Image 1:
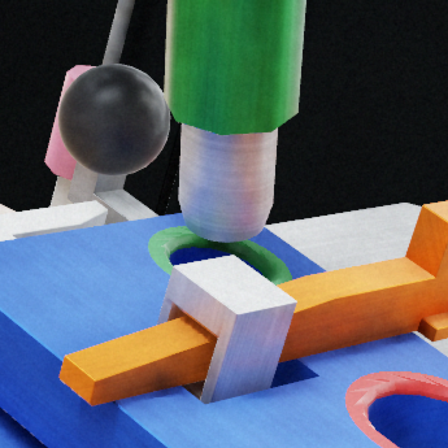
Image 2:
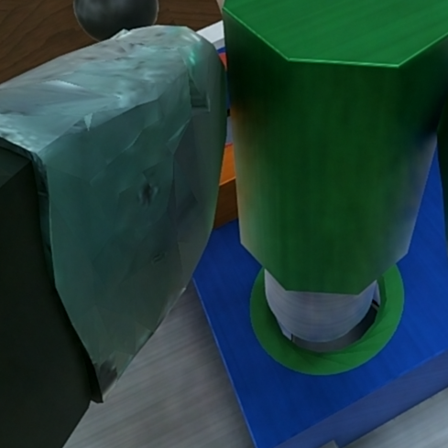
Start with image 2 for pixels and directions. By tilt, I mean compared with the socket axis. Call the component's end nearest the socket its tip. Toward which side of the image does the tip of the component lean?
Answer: Left

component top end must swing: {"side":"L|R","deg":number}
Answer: {"side":"L","deg":11.9}

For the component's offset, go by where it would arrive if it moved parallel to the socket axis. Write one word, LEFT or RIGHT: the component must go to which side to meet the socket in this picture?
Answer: RIGHT

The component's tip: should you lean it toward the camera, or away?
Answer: toward

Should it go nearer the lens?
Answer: No
